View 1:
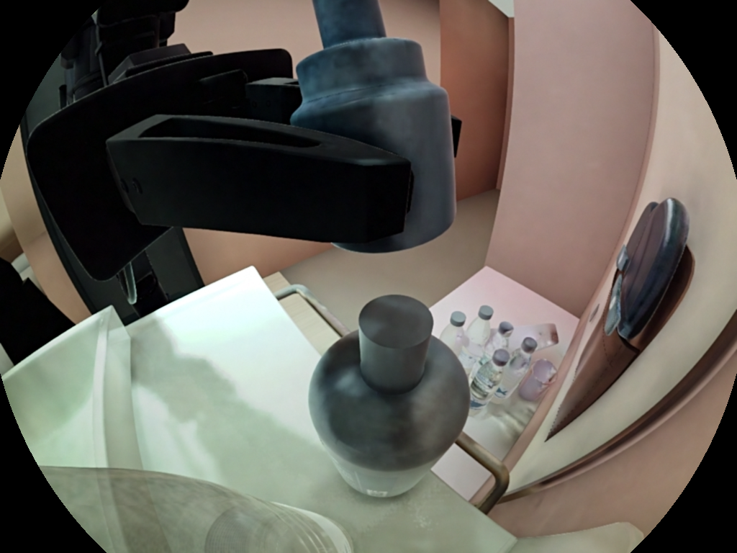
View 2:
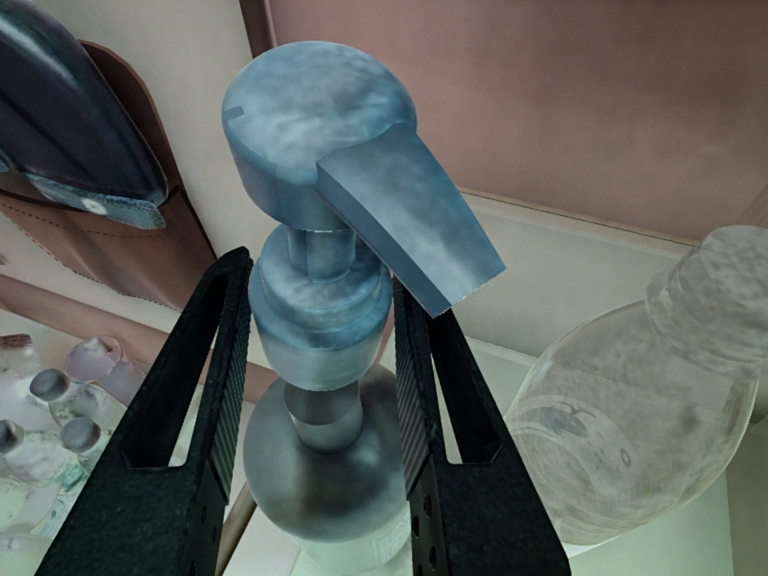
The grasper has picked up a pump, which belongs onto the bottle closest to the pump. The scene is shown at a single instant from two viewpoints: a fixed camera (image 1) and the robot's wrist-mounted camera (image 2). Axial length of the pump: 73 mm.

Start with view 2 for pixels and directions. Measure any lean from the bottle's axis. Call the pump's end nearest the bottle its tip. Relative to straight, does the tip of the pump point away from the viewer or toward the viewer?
away
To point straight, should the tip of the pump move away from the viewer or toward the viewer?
toward
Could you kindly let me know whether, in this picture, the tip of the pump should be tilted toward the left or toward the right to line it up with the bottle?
The tip should be tilted toward the right.
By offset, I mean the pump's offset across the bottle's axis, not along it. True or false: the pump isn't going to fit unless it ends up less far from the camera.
False
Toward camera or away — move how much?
3 mm away from the camera.
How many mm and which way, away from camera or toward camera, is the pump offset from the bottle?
3 mm toward the camera.
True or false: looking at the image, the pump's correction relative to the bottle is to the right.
False
